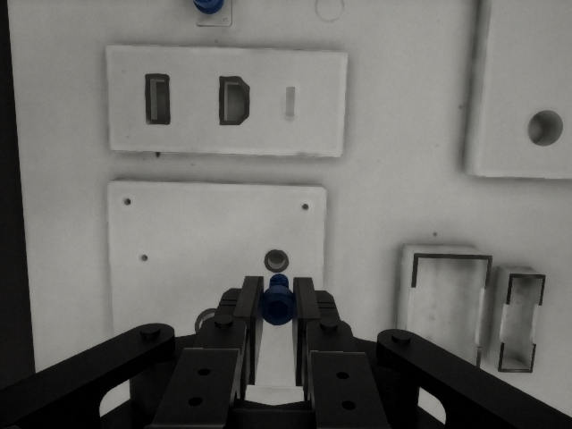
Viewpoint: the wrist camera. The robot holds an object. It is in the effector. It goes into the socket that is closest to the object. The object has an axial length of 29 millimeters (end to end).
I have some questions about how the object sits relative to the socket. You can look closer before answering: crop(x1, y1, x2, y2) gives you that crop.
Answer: crop(220, 230, 320, 330)
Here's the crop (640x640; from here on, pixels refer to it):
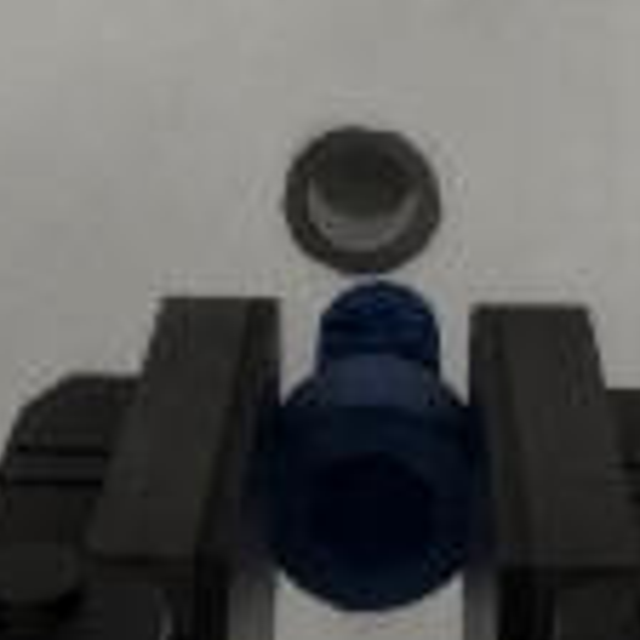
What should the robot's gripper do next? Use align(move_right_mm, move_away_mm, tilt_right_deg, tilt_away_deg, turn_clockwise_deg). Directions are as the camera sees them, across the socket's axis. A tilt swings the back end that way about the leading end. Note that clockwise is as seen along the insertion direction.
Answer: align(-1.9, 2.0, 0, -1, 0)
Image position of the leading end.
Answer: [378, 335]
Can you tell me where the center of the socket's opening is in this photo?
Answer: [361, 202]
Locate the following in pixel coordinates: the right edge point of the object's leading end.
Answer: [440, 339]
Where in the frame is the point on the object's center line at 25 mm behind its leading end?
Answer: [371, 487]
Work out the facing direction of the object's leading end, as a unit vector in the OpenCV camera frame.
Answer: [0.00, -0.19, 0.98]
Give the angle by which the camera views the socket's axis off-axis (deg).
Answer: 16 degrees
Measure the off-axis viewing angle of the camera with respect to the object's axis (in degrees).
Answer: 20 degrees
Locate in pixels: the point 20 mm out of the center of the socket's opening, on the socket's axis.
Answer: [355, 277]
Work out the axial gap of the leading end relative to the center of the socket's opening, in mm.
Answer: 38.6 mm
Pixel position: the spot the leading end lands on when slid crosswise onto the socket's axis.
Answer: [347, 362]
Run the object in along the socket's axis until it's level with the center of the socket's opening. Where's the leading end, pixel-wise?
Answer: [387, 180]
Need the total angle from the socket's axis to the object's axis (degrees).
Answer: 1 degree
